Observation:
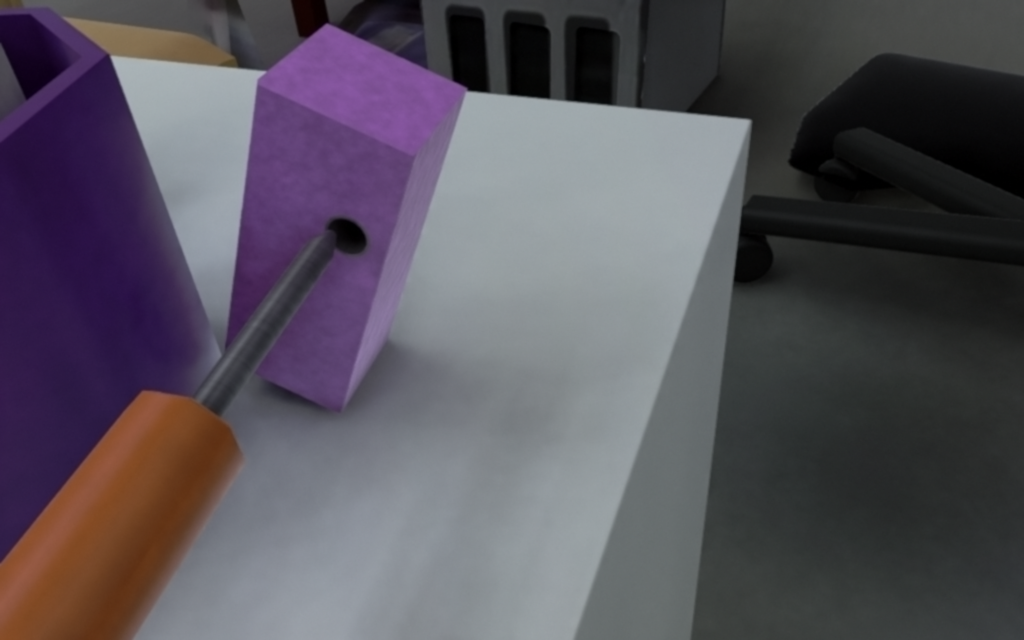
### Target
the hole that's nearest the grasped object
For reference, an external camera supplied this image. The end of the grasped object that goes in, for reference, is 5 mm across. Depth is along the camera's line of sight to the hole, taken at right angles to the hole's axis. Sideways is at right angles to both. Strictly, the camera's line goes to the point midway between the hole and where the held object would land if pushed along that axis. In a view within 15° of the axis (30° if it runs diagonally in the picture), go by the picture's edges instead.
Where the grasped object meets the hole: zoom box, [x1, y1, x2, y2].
[180, 140, 370, 330]
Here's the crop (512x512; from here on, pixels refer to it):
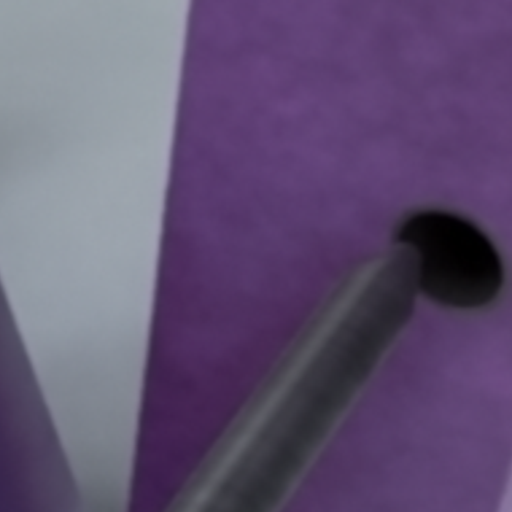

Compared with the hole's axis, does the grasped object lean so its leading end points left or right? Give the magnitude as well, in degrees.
Left, 3 deg

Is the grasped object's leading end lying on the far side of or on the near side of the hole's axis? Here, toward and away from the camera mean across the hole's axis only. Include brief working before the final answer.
Leading end at (410, 251), hole at (450, 260)
Gap along the axis ≈ 3.7 mm
Pushed straight in, it lands at (435, 220)
Its miss has a component of 22.1 px to the near side
Scale that way ≈ 11.2 px/mm
Offset = 22.1 / 11.2 = 2.0 mm
So: Near side

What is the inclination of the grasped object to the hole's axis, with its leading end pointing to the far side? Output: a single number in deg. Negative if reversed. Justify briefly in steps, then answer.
Leading end at (410, 251)
20 mm back along its center line: (263, 455)
If it were straight, that would be at (255, 440)
The difference has a component of 7.8 px to the far side
At about 11.38 px/mm, that's 7.8 / 11.38 = 0.7 mm
Its back end leans asin(0.7 / 20) = 2° that way, so its leading end points to the near side
So: -2
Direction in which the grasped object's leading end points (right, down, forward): [0.27, -0.66, 0.70]
